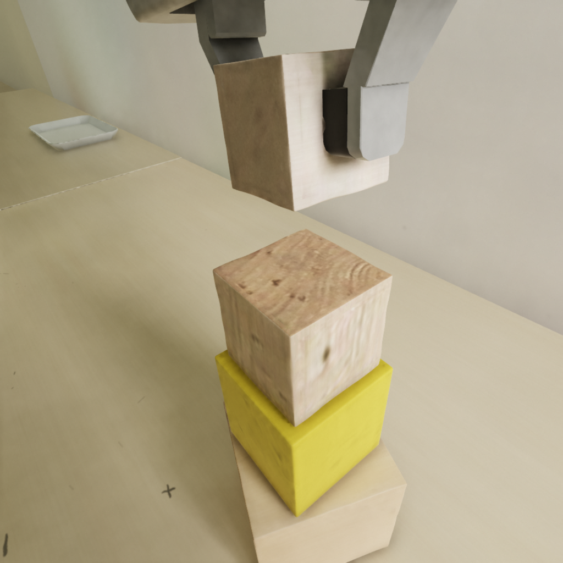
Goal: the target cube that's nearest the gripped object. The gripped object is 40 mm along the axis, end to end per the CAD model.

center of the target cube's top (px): (299, 271)
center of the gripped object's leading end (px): (307, 185)
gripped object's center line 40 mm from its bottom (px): (299, 55)
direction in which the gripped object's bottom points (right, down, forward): [0.09, 0.87, 0.48]
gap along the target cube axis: 31 mm
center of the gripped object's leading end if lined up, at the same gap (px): (298, 197)
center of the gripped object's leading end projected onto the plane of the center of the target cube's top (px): (307, 257)
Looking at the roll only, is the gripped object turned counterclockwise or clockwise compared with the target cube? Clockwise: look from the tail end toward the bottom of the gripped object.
clockwise
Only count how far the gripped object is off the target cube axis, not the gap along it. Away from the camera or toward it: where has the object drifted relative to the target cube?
Away from it
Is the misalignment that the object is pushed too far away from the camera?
Yes
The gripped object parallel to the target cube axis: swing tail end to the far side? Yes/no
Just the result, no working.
no
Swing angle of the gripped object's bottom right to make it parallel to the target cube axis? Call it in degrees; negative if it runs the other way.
-3
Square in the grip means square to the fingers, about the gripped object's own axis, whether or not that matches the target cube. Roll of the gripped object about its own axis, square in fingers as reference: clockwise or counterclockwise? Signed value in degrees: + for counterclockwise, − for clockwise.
-3
